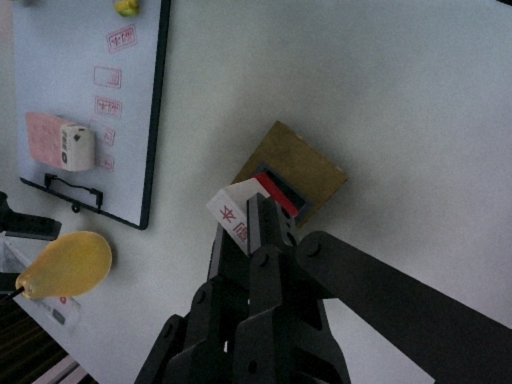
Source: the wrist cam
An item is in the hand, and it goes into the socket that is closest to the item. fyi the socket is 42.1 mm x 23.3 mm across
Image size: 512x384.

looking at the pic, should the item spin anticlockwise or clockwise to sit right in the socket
anticlockwise
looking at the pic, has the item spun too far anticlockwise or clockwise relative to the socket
clockwise
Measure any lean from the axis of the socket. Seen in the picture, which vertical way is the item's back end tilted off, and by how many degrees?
Up, 1.9°
